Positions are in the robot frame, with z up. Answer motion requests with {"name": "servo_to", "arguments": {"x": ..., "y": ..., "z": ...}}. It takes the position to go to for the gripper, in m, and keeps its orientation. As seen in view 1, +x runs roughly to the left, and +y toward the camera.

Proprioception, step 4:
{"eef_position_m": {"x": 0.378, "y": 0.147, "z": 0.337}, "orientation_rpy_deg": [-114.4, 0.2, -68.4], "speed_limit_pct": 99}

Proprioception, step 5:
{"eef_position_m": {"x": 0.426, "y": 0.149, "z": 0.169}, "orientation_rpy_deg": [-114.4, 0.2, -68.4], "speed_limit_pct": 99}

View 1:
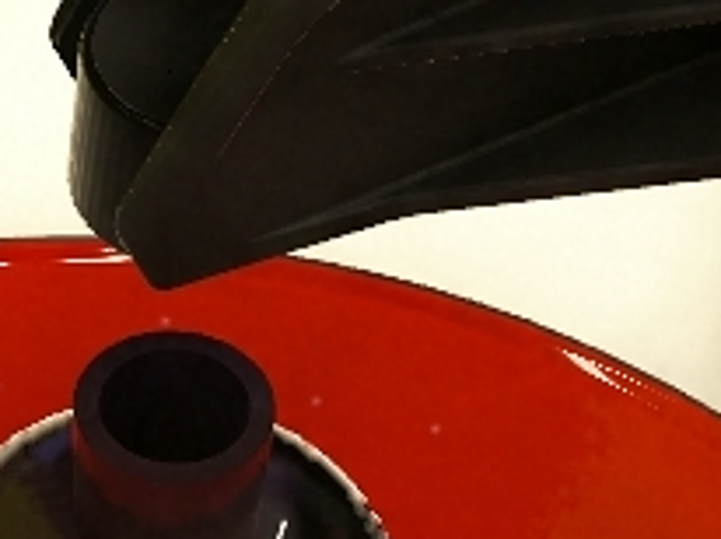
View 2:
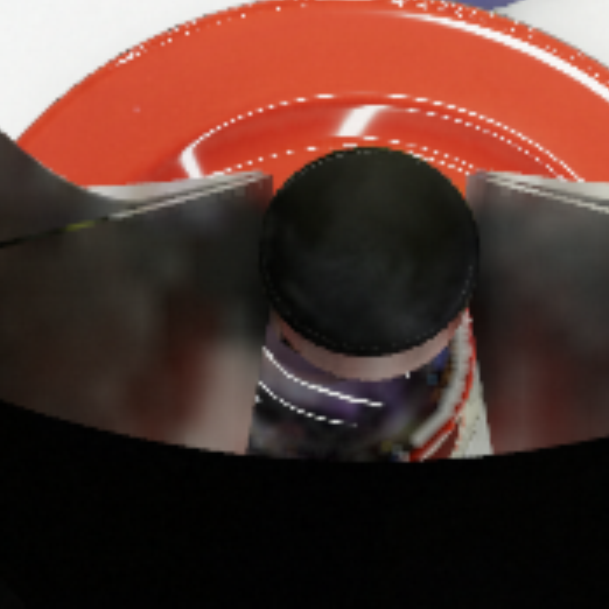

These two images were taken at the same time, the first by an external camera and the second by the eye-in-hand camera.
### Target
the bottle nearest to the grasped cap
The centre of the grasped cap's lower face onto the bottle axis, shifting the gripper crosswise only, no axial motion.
{"name": "servo_to", "arguments": {"x": 0.426, "y": 0.158, "z": 0.169}}

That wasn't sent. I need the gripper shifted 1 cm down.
{"name": "servo_to", "arguments": {"x": 0.426, "y": 0.149, "z": 0.159}}

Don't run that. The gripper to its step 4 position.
{"name": "servo_to", "arguments": {"x": 0.378, "y": 0.147, "z": 0.337}}
